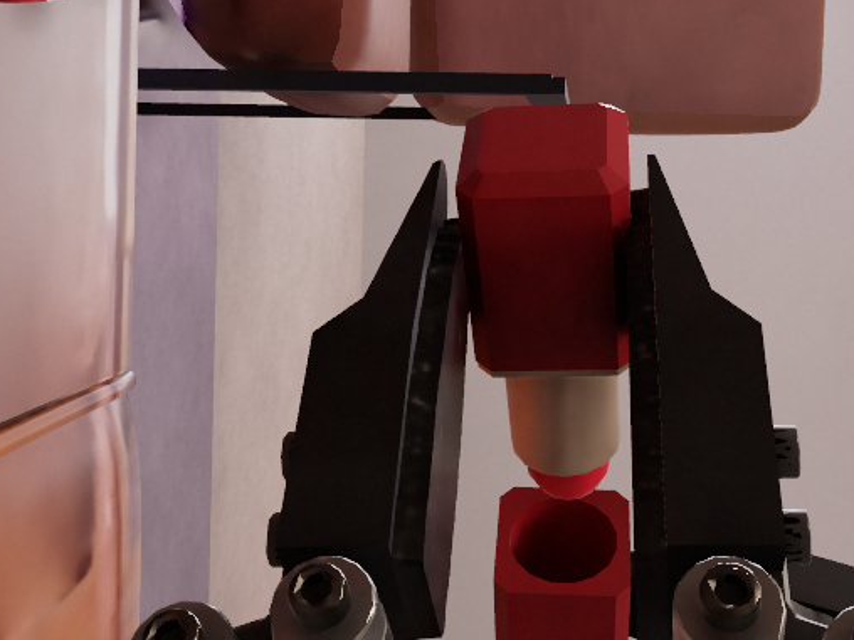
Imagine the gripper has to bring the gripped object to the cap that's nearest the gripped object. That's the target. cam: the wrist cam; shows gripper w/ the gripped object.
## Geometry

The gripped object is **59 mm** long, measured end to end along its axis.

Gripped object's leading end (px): [569, 484]
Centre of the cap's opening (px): [563, 539]
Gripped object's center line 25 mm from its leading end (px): [559, 351]
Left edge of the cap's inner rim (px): [509, 537]
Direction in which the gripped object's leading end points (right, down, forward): [0.08, 0.84, 0.53]
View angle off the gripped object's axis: 44°

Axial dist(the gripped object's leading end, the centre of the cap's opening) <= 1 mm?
No
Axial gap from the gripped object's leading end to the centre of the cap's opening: 0.017 m

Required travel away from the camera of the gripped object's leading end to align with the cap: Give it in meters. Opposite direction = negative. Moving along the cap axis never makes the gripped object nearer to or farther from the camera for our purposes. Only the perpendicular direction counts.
0.004

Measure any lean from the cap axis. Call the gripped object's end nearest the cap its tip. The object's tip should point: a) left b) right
a

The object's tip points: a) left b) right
b

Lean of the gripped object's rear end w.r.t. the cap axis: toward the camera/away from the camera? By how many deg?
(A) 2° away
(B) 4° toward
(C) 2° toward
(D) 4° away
A

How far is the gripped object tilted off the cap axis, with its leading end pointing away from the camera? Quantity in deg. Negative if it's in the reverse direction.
-2
